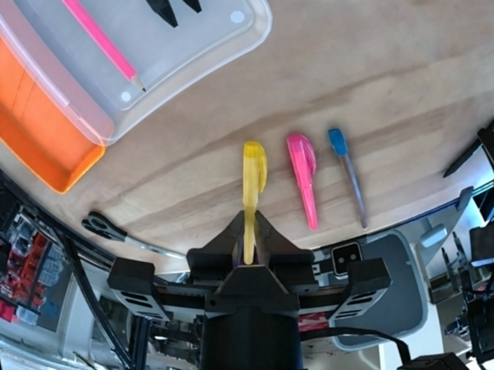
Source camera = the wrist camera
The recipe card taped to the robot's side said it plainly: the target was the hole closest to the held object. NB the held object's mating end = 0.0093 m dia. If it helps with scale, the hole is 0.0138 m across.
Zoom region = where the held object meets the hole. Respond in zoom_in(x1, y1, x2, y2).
zoom_in(210, 210, 310, 310)
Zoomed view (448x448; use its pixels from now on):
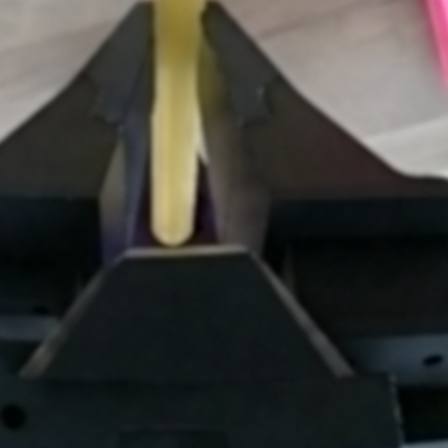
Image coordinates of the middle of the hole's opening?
x=183, y=211
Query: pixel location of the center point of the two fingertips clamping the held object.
x=177, y=9
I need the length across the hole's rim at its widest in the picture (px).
56
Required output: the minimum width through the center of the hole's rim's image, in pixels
50
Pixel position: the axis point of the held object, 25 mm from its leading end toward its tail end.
x=174, y=165
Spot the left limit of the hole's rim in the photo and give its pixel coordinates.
x=155, y=208
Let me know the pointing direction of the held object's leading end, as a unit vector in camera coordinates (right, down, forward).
[-0.02, 0.84, 0.54]
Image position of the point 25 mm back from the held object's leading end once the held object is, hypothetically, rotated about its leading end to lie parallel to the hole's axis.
x=176, y=190
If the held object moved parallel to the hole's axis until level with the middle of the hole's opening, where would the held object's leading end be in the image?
x=172, y=233
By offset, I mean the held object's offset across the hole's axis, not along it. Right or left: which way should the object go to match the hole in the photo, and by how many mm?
Right, 2.2 mm
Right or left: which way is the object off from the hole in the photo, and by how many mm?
Left, 2.2 mm
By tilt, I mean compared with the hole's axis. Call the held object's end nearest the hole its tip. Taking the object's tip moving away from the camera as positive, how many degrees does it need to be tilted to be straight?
15°
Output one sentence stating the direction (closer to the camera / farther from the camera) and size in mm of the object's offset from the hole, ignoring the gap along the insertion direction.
The object is 6.2 mm closer to the camera.
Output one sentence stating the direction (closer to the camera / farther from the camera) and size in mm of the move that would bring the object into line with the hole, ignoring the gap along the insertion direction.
Move it 6.2 mm farther from the camera.
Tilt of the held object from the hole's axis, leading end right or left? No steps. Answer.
right
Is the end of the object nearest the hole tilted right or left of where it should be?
right
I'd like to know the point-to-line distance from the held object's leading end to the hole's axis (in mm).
6.6
